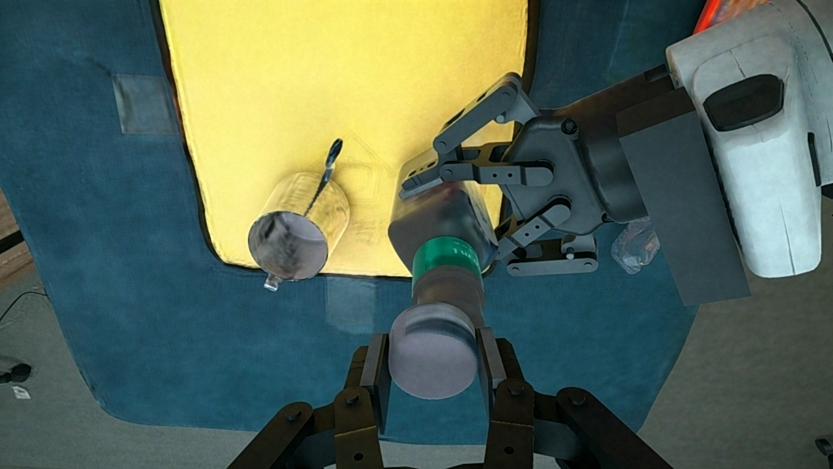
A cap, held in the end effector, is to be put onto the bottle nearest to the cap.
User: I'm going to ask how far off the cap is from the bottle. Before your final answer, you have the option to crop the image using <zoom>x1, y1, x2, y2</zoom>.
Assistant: <zoom>340, 240, 530, 430</zoom>
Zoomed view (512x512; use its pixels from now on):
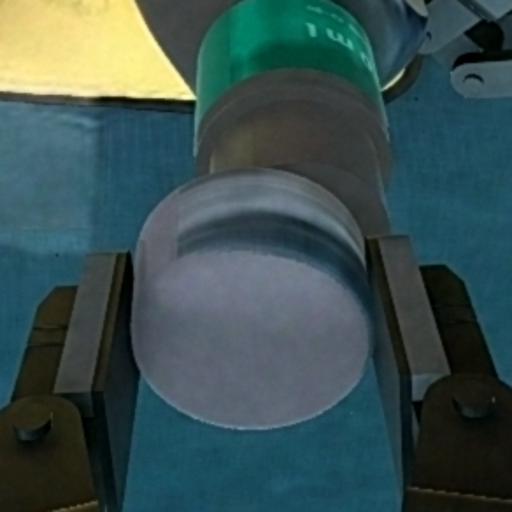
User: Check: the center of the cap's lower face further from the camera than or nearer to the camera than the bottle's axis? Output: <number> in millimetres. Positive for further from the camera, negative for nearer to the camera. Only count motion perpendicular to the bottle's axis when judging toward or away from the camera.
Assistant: 2
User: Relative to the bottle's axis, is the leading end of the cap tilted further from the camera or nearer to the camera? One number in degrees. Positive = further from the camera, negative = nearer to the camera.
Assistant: 1
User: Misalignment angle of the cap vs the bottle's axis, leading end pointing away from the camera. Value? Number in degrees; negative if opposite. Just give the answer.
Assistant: 1
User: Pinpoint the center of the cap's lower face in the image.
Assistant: (250, 259)
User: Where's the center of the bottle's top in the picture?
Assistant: (299, 237)
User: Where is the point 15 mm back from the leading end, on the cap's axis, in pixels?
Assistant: (252, 321)
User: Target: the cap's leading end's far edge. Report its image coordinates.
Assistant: (254, 345)
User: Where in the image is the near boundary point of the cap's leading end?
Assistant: (245, 165)
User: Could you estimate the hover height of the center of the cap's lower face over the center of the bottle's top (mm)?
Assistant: 3 mm
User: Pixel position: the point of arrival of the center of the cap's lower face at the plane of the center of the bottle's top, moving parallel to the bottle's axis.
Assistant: (249, 247)
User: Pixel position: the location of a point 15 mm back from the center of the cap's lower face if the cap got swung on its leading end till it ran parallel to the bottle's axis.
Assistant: (250, 323)
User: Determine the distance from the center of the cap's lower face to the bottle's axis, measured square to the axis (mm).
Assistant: 9 mm
